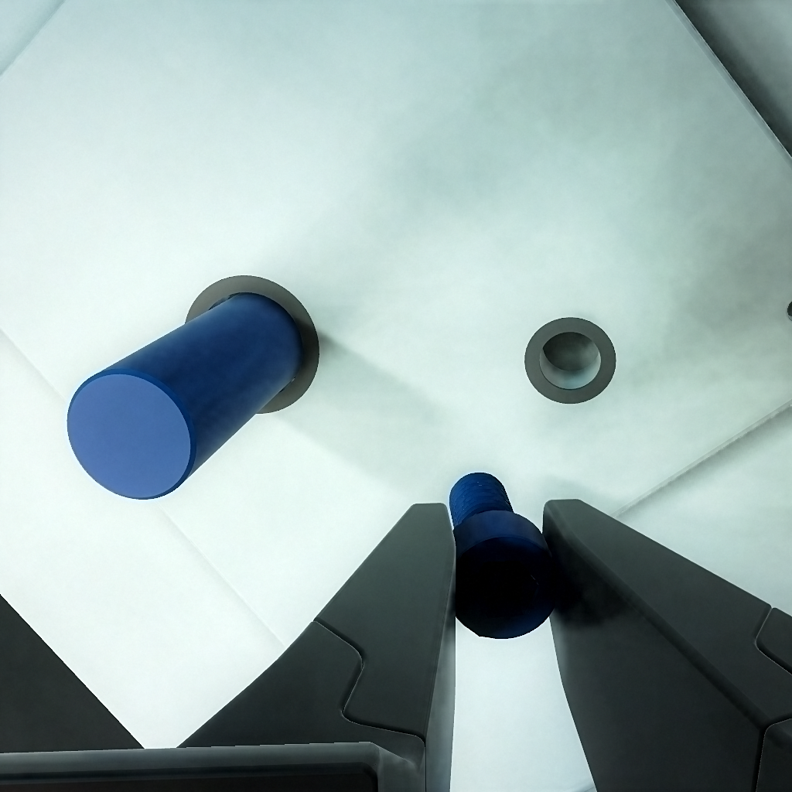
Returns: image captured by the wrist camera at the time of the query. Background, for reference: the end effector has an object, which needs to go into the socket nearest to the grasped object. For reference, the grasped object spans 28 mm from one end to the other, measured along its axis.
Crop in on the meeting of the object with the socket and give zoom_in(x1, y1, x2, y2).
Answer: zoom_in(200, 230, 670, 700)
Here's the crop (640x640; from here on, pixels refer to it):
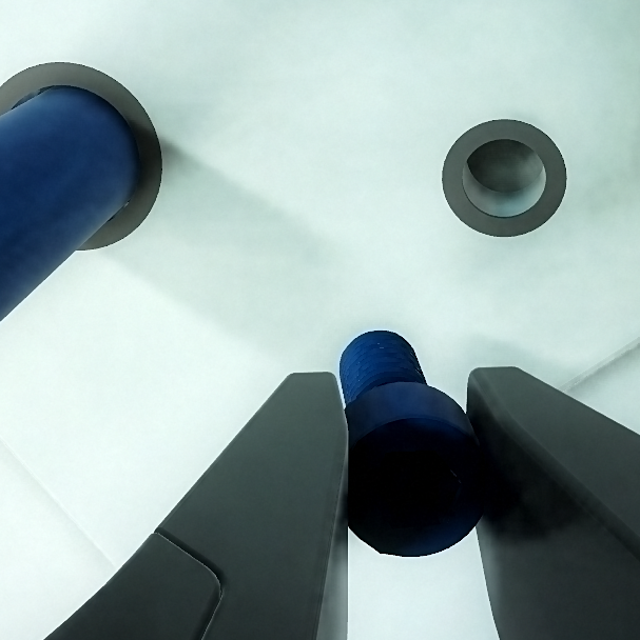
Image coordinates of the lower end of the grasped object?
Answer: [377, 365]
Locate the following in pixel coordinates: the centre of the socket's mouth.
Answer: [503, 179]
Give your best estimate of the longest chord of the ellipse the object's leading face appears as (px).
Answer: 79
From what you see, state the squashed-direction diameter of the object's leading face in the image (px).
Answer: 73
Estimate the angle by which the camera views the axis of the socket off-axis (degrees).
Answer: 16
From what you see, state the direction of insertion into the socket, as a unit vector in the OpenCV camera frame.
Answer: [0.20, -0.31, 0.93]
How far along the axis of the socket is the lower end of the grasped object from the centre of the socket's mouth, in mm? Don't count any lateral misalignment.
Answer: 13.1 mm
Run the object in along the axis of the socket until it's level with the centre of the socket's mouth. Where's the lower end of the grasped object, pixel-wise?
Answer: [391, 317]
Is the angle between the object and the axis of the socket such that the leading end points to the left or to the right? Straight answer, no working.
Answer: left
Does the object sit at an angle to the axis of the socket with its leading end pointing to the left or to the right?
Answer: left
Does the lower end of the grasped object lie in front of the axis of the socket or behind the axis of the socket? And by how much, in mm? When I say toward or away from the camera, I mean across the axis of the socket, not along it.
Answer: 18.4 mm behind
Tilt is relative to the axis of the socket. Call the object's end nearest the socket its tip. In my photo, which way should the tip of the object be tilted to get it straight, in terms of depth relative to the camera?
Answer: Toward the camera
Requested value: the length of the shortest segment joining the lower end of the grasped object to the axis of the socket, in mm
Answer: 20.5
